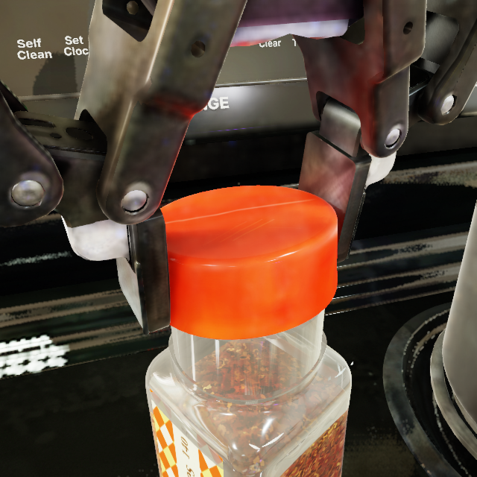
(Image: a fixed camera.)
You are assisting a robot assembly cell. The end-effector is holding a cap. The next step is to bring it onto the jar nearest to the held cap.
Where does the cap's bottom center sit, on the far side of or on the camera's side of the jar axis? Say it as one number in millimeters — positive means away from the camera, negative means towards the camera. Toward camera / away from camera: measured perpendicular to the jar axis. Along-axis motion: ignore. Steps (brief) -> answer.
Bottom at [243, 283], jar at [246, 289]
Gap along the axis ≈ 6.1 mm
Pushed straight on, it lands at [243, 299]
Its miss has a component of 10.0 px towards the camera
Scale that way ≈ 1.8 px/mm
Offset = 10.0 / 1.8 = 5.6 mm
Final answer: -5.6

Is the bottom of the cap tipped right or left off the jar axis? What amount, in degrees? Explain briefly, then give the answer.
Bottom at [243, 283]
20 mm back along its center line: [237, 222]
If it were straight, that would be at [241, 223]
The difference has a component of 4.0 px left
At about 3.52 px/mm, that's 4.0 / 3.52 = 1.1 mm
Its rear end leans asin(1.1 / 20) = 3° that way, so its bottom points right
Final answer: 3° right

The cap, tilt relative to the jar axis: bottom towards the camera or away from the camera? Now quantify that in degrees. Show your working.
If it were straight, the cap would be seen about 57° from end-on
It's seen about 60° from end-on
Its rear end leans 60 - 57 = 3° away from the camera, so its bottom points towards the camera
Final answer: 3° towards

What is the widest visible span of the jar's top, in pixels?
158

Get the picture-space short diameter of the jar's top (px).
89
